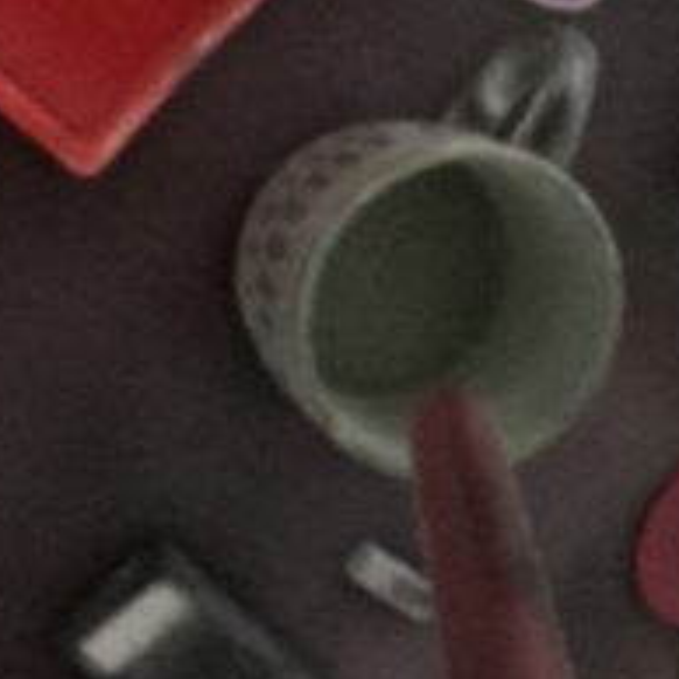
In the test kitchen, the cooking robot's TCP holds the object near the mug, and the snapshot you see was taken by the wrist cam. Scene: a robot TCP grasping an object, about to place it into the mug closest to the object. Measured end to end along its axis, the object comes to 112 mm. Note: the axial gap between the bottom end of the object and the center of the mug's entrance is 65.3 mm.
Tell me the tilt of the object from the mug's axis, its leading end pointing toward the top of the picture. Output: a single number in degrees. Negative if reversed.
+8
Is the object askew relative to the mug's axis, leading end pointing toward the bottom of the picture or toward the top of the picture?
up
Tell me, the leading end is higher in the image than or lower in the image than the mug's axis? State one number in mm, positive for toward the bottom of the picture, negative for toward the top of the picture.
+2.9
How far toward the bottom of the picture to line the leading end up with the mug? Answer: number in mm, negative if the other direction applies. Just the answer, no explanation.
-2.9
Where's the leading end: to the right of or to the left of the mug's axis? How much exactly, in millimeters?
29.7 mm left
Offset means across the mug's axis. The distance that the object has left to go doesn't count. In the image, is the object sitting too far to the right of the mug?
No
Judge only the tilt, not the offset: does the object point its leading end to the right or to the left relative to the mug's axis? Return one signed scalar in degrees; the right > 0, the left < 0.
+14
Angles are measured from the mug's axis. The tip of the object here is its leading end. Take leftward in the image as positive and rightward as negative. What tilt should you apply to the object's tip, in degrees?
14°
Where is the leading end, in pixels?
(451, 424)
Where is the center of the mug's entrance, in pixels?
(468, 320)
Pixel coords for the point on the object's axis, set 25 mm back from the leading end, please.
(466, 490)
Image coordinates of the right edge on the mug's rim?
(612, 305)
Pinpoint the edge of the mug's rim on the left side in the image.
(307, 341)
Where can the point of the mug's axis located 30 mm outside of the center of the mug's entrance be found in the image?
(514, 349)
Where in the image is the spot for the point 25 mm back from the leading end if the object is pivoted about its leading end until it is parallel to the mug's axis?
(499, 468)
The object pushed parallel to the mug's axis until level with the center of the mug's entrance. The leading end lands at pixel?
(362, 344)
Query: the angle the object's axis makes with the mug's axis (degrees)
17
